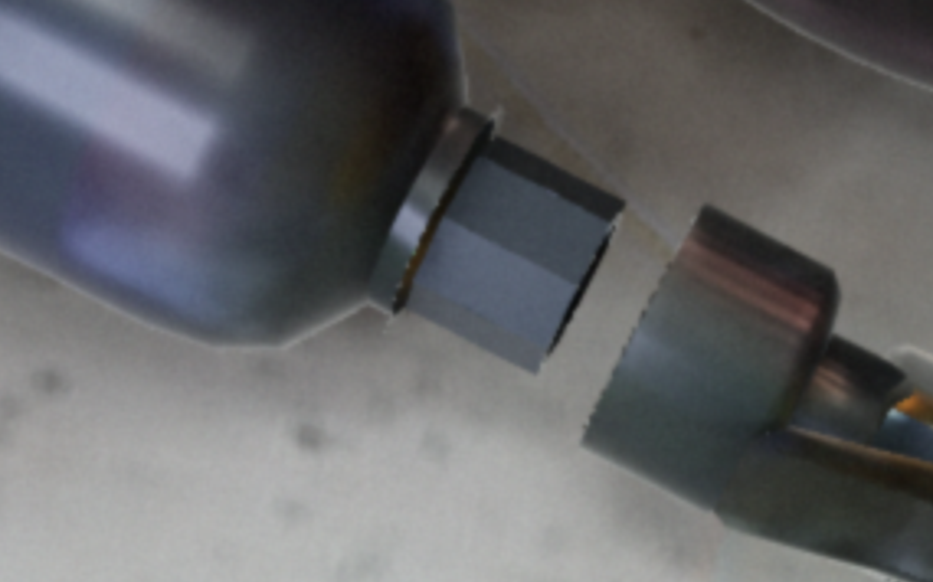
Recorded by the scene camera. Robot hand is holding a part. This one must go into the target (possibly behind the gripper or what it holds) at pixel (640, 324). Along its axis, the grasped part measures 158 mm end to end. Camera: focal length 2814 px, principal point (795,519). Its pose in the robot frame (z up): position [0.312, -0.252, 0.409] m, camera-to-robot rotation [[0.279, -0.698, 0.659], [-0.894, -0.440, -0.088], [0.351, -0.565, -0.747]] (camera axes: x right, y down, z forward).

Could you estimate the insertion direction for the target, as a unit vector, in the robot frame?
[-0.03, -1.00, 0.00]
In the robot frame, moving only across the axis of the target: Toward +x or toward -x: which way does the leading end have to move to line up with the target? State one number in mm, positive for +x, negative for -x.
-0.7
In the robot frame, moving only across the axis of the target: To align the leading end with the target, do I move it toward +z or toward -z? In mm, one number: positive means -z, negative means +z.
-0.1
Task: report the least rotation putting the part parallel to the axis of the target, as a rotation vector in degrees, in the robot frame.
[1, 0, 0]
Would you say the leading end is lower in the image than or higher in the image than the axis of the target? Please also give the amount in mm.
higher, 0.4 mm
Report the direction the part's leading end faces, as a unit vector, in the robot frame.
[-0.04, -1.00, 0.01]
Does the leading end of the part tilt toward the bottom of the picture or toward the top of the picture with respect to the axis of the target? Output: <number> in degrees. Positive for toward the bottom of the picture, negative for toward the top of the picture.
-0.5
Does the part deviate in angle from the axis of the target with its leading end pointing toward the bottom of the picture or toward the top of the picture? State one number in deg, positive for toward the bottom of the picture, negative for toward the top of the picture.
-0.5
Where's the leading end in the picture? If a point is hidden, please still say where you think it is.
(582,289)
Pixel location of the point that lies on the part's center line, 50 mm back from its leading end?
(161,72)
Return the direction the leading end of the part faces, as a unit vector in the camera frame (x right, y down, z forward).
[0.89, 0.46, 0.05]
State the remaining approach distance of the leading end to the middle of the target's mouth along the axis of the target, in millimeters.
7.3 mm
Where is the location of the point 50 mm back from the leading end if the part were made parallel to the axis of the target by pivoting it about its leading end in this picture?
(161,68)
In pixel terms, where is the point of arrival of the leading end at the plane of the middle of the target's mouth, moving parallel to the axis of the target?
(642,321)
